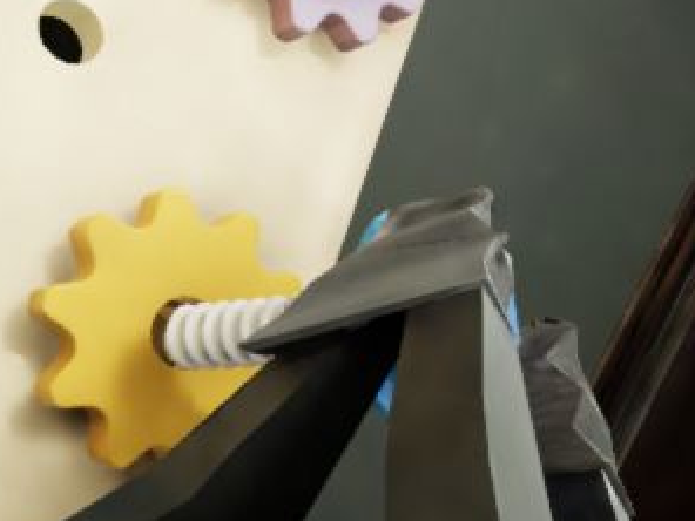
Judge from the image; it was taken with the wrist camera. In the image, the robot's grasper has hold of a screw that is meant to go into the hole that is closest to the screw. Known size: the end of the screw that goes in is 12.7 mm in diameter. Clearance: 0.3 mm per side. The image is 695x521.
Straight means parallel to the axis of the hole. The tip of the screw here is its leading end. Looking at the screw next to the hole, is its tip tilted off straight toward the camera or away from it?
Its tip is tilted off toward the camera.

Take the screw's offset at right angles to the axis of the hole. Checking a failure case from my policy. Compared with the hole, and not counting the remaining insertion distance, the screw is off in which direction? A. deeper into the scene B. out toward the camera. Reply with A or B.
B

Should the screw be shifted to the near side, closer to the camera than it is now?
No
